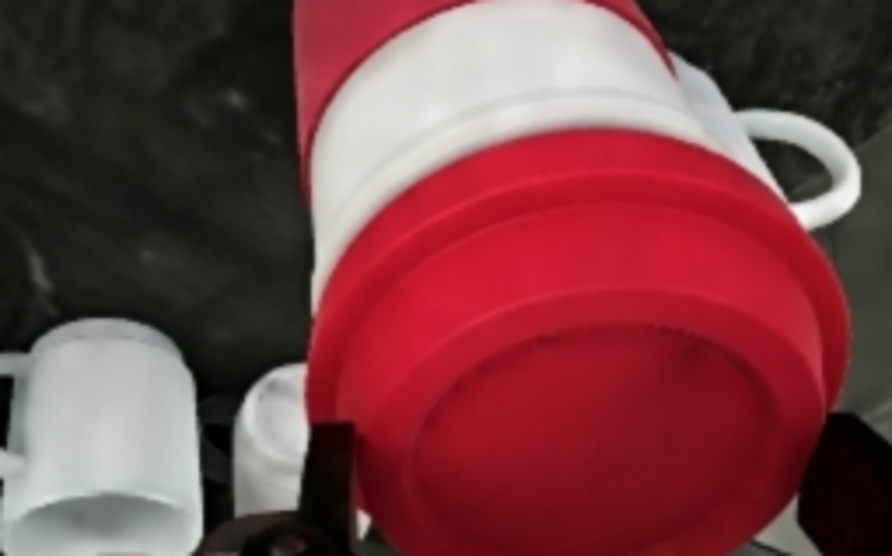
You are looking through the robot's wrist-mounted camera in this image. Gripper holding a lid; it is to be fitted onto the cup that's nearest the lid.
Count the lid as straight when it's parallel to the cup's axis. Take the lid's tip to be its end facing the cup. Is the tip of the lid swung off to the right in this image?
Yes.

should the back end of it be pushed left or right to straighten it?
right

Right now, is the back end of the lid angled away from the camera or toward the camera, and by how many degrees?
Toward the camera, 14 degrees

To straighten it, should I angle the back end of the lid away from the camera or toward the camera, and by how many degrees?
Away from the camera, 14 degrees

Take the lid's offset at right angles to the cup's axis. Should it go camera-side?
No.

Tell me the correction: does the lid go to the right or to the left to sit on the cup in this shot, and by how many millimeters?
To the left, 1 millimeter
